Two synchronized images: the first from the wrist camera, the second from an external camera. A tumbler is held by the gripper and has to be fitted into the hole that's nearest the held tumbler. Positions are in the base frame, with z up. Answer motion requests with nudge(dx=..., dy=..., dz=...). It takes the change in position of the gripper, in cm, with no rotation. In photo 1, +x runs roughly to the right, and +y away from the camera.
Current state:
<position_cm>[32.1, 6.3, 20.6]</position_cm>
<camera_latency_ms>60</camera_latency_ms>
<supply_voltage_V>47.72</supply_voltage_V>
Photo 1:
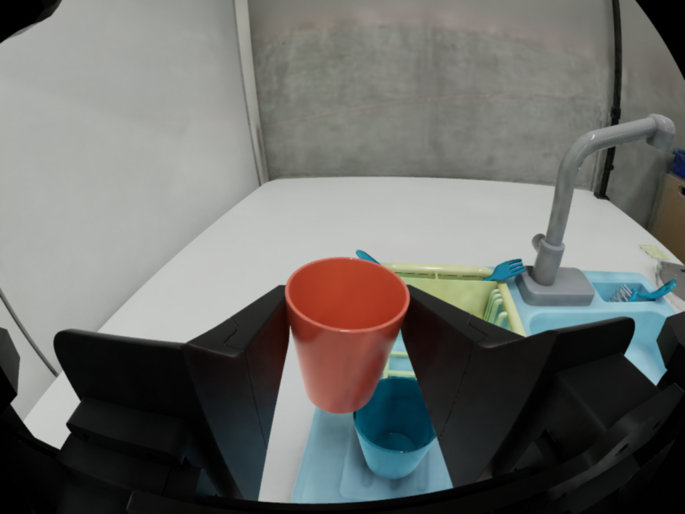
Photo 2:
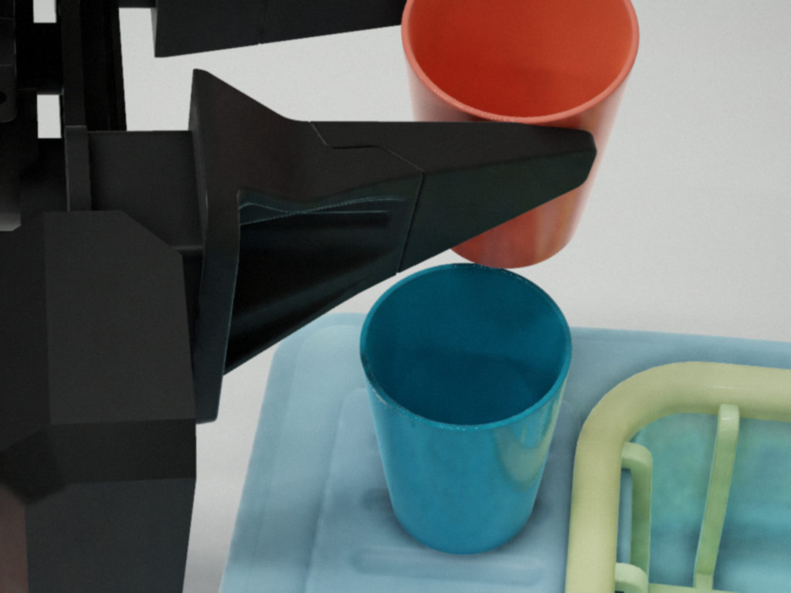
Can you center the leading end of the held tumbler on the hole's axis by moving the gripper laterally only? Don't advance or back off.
nudge(dx=2.6, dy=-0.9, dz=0.0)
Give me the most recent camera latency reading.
60 ms
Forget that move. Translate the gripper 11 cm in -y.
nudge(dx=0.0, dy=-11.0, dz=0.0)
